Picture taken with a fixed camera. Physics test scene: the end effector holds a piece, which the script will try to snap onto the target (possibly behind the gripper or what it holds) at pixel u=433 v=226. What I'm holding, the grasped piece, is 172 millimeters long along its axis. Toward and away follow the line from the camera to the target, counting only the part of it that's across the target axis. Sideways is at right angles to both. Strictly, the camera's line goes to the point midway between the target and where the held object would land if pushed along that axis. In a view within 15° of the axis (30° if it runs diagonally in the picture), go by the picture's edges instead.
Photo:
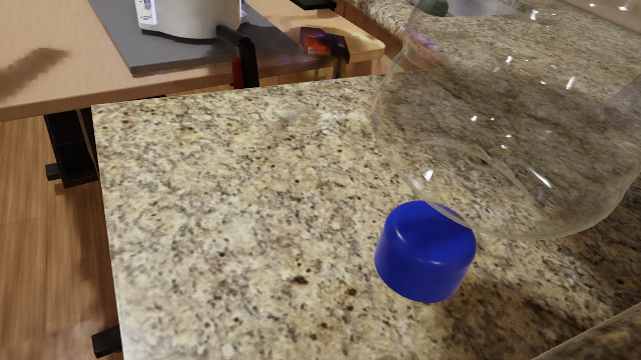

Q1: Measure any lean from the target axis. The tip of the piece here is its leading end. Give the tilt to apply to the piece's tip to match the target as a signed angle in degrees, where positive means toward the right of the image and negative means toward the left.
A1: +6°
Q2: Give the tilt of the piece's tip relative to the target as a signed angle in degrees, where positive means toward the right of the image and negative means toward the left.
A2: -6°
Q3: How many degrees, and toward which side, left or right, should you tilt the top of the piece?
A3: 6 degrees, left
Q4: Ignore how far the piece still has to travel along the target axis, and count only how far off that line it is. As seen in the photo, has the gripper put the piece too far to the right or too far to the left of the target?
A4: It has put it too far to the right.
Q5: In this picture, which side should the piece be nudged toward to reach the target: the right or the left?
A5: It should be nudged toward the left.
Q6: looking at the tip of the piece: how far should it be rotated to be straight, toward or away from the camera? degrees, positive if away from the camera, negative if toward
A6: +10°
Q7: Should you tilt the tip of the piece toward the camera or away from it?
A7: away
